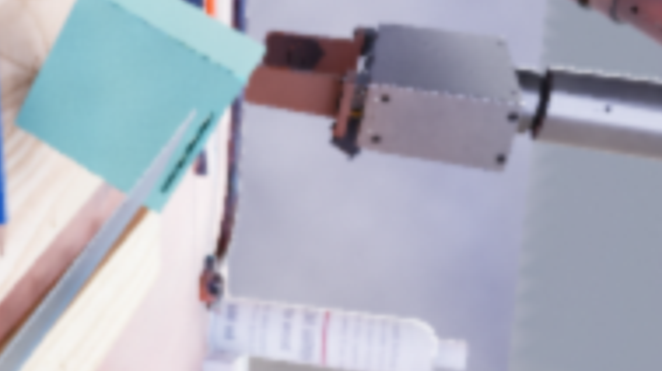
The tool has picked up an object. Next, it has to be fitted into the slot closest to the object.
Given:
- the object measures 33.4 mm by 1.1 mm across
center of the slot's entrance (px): x=186, y=154
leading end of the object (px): x=172, y=150
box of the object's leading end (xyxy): [150, 108, 196, 190]
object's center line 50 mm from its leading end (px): x=130, y=206
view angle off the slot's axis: 23 deg

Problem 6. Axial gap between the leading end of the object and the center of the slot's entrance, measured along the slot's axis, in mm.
Hard to tell at this size: about 0 to 17 mm. A closer look would help.
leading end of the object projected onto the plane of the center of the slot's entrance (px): x=175, y=146
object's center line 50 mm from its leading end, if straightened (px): x=130, y=207

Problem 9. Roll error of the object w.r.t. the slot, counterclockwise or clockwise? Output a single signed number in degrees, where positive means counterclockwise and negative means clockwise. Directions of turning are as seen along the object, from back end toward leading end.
2

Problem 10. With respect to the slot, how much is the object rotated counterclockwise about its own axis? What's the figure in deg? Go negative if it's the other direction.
2

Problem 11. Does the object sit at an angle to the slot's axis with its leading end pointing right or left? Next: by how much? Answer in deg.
0 deg

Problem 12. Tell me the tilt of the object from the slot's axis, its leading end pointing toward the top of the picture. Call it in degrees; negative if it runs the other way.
-1

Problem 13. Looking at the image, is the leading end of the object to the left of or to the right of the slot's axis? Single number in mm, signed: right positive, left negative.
-3.9

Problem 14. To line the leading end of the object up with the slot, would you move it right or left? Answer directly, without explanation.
right
